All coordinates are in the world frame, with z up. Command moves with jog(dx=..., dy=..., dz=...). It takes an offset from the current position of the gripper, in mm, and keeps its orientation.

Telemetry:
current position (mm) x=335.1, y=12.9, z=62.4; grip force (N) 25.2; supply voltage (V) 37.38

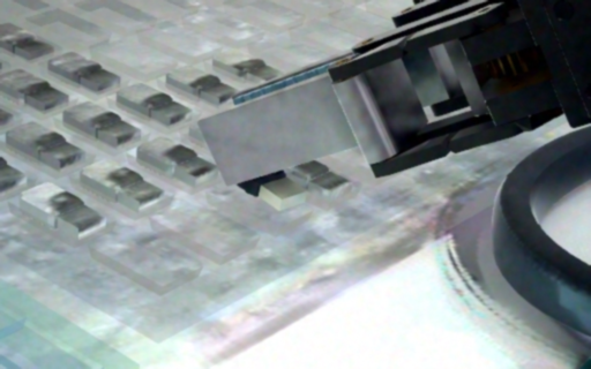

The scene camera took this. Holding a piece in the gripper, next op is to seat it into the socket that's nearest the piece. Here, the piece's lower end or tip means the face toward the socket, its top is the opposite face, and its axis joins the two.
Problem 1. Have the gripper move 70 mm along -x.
jog(dx=-70.0, dy=0.0, dz=0.0)
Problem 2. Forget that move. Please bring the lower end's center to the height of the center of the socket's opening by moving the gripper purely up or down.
jog(dx=0.0, dy=0.0, dz=-8.1)
